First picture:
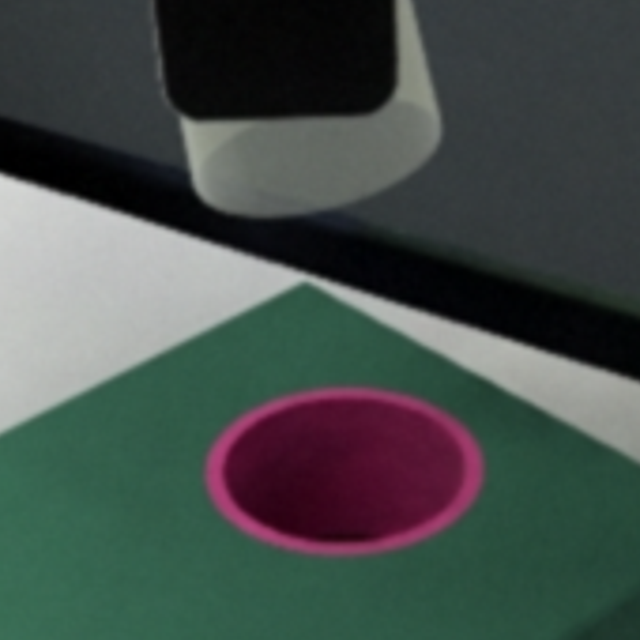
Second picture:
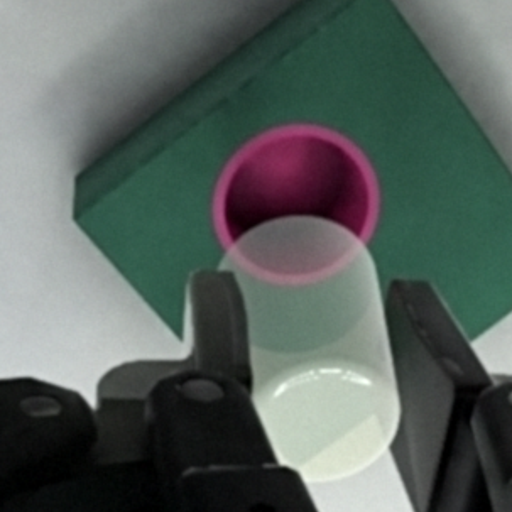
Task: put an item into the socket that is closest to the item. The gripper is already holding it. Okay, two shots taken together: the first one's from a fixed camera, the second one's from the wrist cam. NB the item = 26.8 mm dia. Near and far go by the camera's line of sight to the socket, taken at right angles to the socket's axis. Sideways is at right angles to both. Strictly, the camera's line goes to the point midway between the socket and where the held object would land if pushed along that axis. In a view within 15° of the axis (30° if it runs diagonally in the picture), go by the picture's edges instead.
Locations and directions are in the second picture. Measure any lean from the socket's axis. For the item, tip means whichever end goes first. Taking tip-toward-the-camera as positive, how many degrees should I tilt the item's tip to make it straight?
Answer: -8 degrees
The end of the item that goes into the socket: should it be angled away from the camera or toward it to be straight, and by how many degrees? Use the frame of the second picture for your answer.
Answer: Away from the camera, 8°
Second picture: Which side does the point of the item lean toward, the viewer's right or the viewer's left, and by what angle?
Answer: The viewer's right, 7°
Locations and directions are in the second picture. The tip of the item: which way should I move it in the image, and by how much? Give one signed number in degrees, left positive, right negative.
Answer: 7°
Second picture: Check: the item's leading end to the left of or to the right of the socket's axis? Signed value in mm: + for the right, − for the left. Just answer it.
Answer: -6.7
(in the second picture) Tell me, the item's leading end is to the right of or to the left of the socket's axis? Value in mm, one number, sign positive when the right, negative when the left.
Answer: -6.7
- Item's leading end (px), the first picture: [316, 155]
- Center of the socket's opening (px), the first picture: [344, 466]
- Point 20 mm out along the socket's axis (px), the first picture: [341, 318]
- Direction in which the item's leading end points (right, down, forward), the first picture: [0.22, 0.73, 0.65]
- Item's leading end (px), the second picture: [295, 287]
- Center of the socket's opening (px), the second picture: [297, 206]
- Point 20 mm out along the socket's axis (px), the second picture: [316, 242]
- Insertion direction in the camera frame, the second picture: [-0.05, -0.35, 0.94]
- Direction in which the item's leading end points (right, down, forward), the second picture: [0.00, -0.51, 0.86]
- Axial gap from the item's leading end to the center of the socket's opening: 36.0 mm
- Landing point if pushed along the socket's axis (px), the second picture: [263, 216]
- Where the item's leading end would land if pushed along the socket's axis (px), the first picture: [324, 435]
